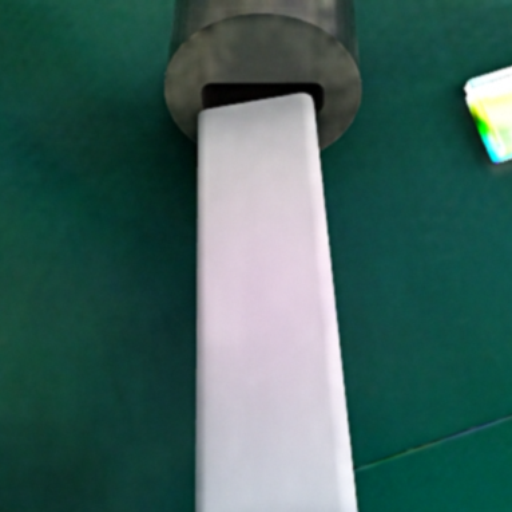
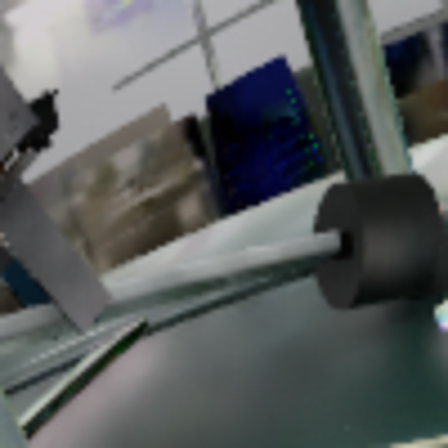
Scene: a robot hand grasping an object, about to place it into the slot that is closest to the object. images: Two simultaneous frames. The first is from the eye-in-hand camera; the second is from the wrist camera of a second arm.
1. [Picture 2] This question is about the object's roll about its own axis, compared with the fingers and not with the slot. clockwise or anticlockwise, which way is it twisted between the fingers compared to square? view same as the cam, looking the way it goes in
anticlockwise
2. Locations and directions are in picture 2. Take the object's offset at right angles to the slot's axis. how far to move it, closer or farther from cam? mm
closer, 2.4 mm
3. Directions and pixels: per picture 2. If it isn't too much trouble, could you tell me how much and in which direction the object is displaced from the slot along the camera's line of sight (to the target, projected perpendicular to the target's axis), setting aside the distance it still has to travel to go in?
2.4 mm away from the camera
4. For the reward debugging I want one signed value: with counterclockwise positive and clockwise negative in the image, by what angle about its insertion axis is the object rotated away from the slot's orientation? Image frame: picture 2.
10°
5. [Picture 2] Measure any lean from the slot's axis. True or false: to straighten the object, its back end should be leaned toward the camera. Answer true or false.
false
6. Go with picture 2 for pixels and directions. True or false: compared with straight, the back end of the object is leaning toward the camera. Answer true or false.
true
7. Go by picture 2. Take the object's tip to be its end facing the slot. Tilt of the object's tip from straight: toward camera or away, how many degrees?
Away, 3°
